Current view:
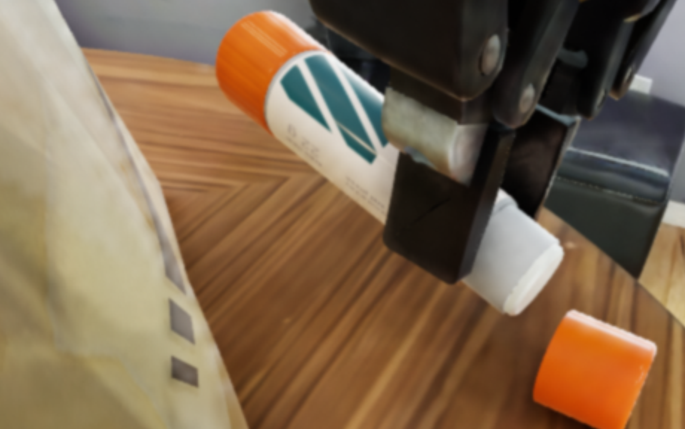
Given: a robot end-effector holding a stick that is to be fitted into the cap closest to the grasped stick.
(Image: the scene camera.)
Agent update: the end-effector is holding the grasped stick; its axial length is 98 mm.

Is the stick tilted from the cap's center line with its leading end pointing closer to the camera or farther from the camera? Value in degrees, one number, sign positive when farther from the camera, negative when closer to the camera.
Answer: 8

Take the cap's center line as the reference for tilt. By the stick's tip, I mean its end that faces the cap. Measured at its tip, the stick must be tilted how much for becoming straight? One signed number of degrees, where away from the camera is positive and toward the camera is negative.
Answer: -8°

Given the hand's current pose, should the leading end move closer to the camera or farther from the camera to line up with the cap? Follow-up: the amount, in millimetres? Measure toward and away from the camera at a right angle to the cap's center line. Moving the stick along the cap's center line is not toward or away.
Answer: Unclear from this view: somewhere between 3.0 mm farther and 14.0 mm farther. I'd look again from closer, or from another side.

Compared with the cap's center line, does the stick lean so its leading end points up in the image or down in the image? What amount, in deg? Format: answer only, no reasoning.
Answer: down, 16°

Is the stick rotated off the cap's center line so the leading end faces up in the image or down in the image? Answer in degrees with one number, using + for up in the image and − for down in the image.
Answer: -16
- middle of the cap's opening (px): (554, 355)
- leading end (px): (540, 285)
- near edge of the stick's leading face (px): (535, 282)
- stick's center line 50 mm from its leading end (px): (395, 170)

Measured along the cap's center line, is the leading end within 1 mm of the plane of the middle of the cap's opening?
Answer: no
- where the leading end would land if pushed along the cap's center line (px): (573, 298)
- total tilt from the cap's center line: 18°
